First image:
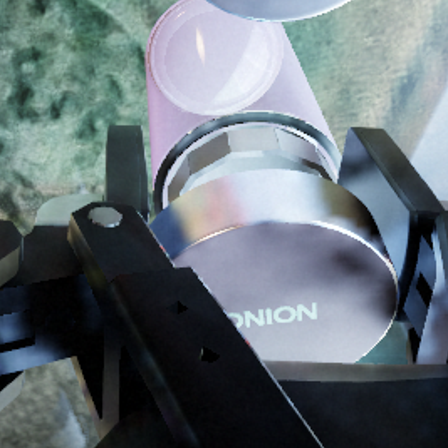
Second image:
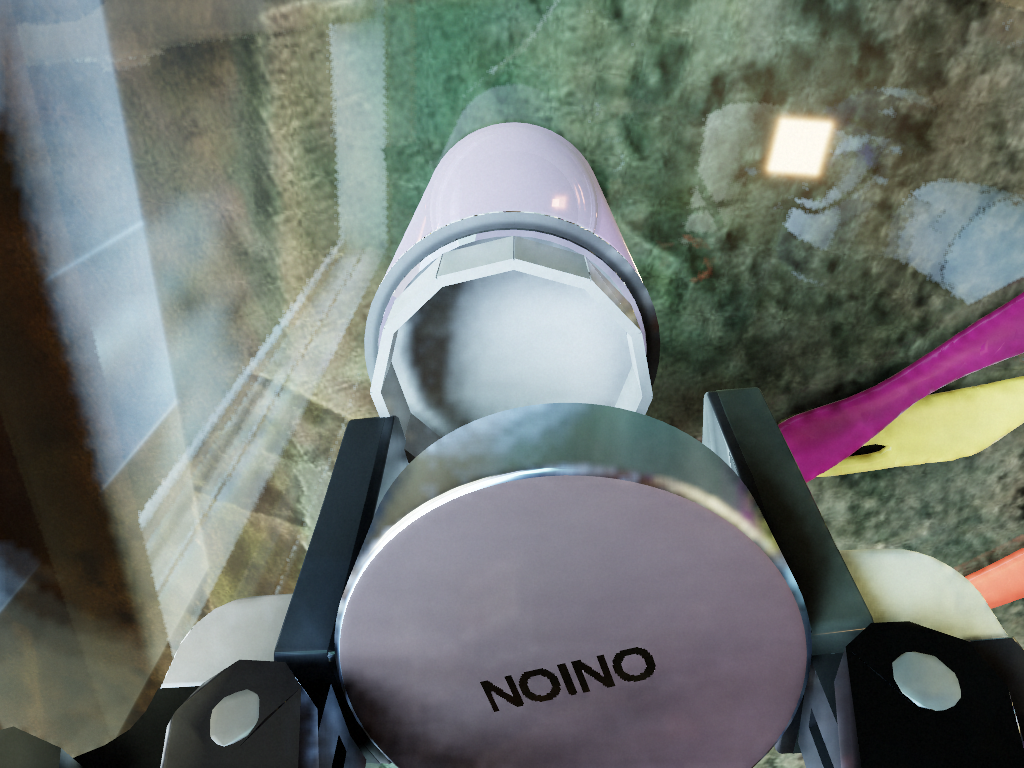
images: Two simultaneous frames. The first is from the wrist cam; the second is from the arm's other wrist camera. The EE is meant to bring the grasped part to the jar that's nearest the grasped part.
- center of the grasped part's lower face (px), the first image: [256, 261]
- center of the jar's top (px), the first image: [256, 223]
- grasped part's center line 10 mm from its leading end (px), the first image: [265, 303]
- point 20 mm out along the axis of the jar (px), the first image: [270, 284]
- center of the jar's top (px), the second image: [512, 394]
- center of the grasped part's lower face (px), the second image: [565, 584]
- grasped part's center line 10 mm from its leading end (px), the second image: [567, 654]
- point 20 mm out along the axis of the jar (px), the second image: [511, 487]
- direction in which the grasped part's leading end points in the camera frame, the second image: [0.05, -0.40, 0.92]
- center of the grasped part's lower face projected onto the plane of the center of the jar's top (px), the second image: [553, 450]
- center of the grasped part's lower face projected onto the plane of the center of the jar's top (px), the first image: [238, 185]

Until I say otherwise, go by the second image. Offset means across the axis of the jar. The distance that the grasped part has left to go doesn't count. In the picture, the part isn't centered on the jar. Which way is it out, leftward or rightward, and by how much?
Rightward, 5.4 mm

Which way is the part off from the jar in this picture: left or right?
right

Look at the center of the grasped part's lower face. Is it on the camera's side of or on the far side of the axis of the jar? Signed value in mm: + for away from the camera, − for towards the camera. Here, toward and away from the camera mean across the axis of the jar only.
9.2

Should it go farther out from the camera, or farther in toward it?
Farther in toward the camera, 9.2 mm.

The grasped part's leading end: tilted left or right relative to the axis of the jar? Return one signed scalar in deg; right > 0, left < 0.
2

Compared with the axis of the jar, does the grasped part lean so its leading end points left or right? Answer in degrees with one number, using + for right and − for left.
2

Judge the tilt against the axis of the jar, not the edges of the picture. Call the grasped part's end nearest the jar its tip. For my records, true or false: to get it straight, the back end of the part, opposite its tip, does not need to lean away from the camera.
False

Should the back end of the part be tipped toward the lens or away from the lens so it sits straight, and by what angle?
Away from the lens, 6°

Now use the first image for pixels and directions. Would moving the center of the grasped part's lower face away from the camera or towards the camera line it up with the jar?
away

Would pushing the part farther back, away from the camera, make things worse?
No

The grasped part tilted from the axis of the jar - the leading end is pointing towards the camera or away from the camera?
towards

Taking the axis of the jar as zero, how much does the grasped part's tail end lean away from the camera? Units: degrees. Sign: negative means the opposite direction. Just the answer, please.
6
